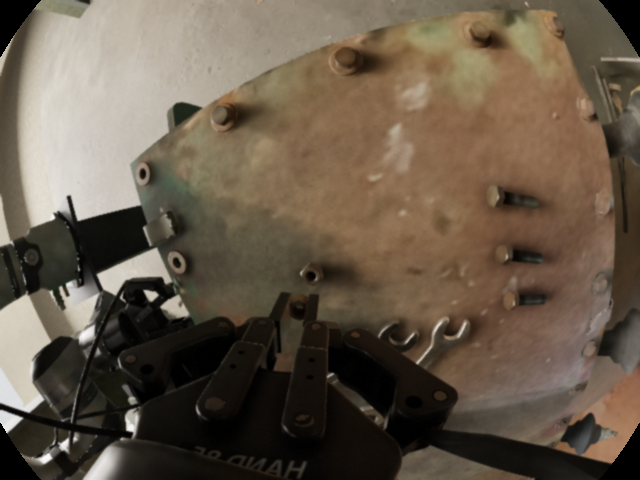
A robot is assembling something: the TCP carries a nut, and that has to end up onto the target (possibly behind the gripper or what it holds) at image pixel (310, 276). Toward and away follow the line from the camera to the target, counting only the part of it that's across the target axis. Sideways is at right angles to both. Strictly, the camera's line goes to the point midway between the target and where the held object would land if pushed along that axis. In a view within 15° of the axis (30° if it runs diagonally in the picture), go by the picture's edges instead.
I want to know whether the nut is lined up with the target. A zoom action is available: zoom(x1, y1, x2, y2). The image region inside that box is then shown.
zoom(240, 240, 340, 340)
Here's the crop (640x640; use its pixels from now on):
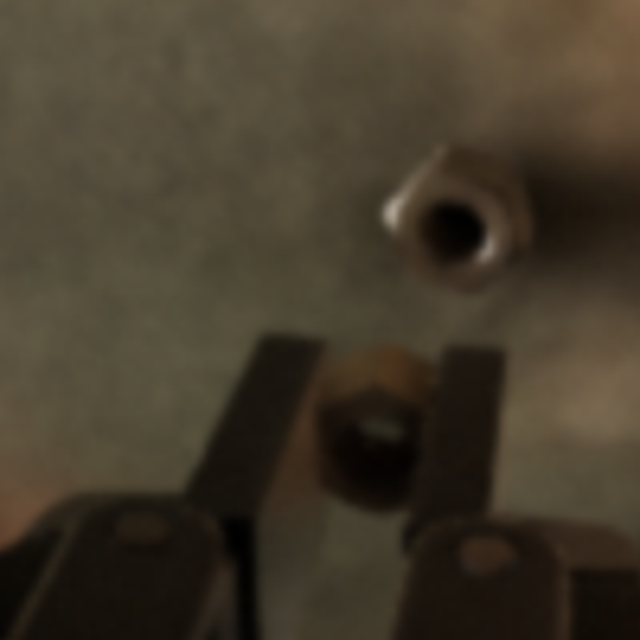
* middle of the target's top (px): (453, 234)
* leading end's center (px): (387, 405)
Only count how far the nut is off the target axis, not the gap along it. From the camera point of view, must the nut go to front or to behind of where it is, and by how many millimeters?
To front, 7.8 mm
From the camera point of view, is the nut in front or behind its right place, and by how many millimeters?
Behind, 7.8 mm
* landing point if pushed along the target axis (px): (442, 296)
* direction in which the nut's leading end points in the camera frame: [0.06, -0.35, 0.93]
